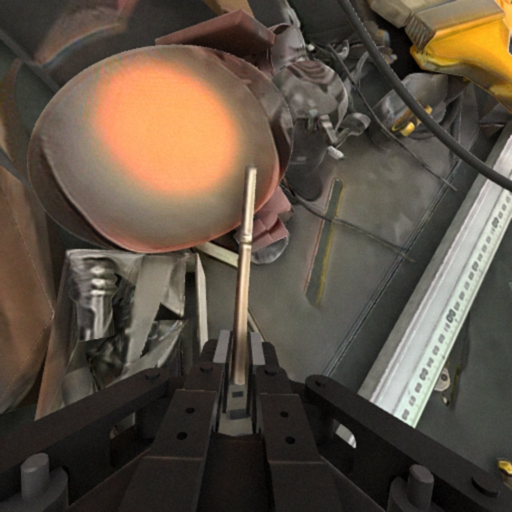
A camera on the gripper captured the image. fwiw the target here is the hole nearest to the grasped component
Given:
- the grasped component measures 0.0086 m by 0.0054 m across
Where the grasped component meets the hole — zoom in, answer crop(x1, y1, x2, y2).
crop(170, 320, 300, 450)
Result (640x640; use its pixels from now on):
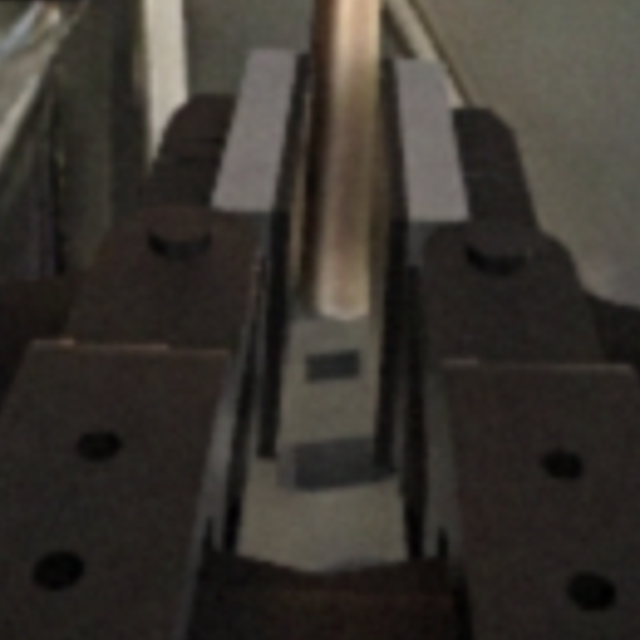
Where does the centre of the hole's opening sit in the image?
[341, 462]
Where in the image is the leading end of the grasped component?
[331, 308]
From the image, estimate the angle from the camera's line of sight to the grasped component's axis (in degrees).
65°
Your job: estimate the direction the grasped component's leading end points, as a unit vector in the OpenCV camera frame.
[-0.06, 1.00, 0.01]
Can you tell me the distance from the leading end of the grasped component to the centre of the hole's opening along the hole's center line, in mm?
15.7 mm
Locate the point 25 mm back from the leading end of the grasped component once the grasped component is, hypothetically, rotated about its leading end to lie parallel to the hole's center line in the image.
[316, 77]
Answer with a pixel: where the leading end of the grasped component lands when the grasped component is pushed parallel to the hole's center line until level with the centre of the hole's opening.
[341, 453]
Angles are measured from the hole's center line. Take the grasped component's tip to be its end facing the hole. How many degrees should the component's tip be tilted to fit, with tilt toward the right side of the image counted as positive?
7°
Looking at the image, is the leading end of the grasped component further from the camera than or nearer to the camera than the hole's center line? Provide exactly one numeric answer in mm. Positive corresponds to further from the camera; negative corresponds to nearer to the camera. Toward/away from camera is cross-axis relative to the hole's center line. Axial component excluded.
1.8
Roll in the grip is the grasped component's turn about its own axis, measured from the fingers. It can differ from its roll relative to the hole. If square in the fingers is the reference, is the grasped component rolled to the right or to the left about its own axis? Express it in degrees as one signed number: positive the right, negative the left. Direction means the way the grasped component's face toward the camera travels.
2
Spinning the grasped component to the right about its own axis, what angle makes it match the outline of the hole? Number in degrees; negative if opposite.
1
